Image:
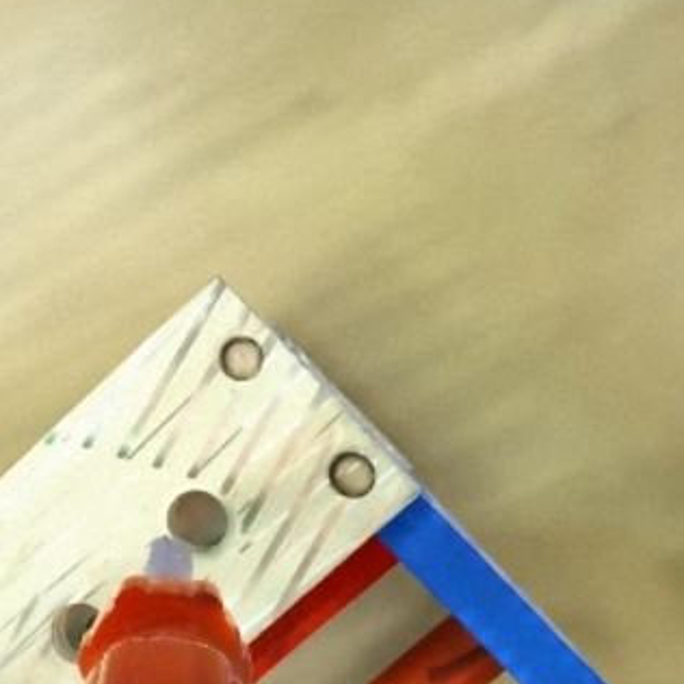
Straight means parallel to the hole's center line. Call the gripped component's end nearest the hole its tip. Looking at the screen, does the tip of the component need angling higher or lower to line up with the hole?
Lower
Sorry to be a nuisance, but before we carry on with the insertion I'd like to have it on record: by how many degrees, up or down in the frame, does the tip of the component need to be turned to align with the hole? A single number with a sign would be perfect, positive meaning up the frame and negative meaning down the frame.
-10°
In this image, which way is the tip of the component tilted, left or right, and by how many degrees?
Left, 13 degrees
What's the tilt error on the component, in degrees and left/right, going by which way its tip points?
13° left
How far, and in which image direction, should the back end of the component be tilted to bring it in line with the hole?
13° to the left
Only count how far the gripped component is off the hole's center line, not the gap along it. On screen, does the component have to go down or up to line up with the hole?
Up
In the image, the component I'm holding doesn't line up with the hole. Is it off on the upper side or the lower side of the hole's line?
lower
